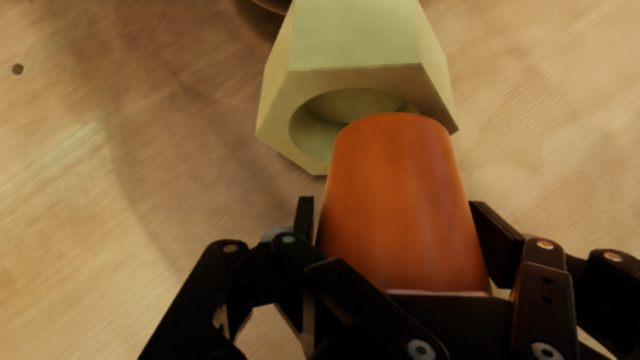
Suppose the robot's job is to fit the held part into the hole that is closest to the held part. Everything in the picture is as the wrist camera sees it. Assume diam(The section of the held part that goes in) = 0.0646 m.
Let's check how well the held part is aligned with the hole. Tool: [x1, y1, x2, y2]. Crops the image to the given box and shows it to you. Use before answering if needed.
[240, 40, 560, 360]
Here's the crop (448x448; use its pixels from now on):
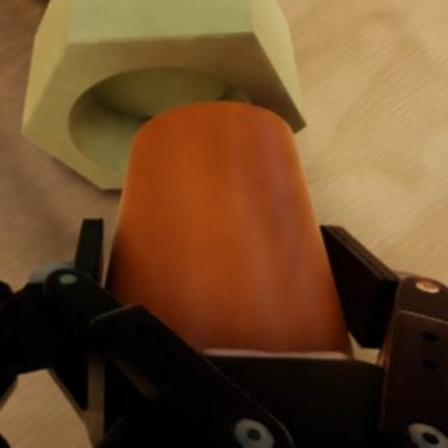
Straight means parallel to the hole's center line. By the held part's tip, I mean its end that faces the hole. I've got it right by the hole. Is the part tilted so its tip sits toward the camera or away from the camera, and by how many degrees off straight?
Tip toward the camera, 5°
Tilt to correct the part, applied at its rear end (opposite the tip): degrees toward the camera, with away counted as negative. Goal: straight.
5°
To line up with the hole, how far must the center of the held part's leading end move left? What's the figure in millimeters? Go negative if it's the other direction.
+18.2
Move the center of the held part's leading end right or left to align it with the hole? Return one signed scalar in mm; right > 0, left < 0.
-18.2
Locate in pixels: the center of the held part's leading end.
[209, 139]
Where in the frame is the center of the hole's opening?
[159, 131]
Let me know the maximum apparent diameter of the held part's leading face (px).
154 px
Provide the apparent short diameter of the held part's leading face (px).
73 px
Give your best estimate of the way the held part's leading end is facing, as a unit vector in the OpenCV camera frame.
[0.05, -0.93, 0.37]
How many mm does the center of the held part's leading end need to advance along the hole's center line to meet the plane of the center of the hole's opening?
5.6 mm
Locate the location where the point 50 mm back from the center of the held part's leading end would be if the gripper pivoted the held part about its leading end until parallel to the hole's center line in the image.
[219, 272]
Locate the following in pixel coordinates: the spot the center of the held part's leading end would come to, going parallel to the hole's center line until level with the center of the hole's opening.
[208, 127]
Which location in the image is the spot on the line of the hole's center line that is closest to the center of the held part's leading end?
[159, 143]
